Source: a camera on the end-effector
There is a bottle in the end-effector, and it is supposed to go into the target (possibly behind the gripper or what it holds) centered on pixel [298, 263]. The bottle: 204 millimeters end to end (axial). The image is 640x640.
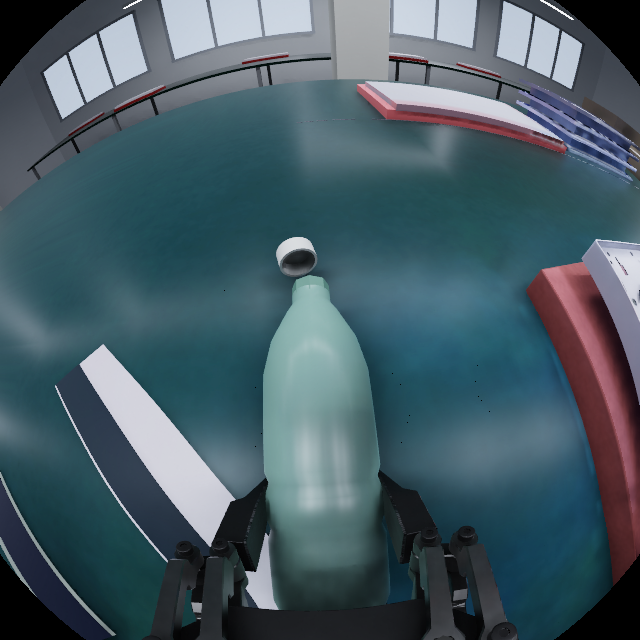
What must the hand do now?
Tilt the bottle's rear end 13° to the right, pivoting on its leading end. Move the bottle 2.2 mm to the left and 6.9 mm away from the viewer. Then push it straight in.

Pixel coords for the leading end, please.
x=310, y=286

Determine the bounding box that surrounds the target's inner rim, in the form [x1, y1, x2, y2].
[282, 250, 314, 275]

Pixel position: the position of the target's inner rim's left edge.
x=282, y=269

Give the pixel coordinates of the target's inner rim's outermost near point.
x=294, y=251

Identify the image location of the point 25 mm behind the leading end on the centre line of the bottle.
x=312, y=318

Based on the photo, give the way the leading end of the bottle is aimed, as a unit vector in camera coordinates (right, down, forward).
[-0.07, -0.86, 0.51]

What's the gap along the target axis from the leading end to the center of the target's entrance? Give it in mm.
31.6 mm

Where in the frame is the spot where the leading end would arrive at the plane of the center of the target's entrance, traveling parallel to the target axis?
x=299, y=256

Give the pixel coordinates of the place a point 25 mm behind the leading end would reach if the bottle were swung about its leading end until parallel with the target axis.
x=321, y=315
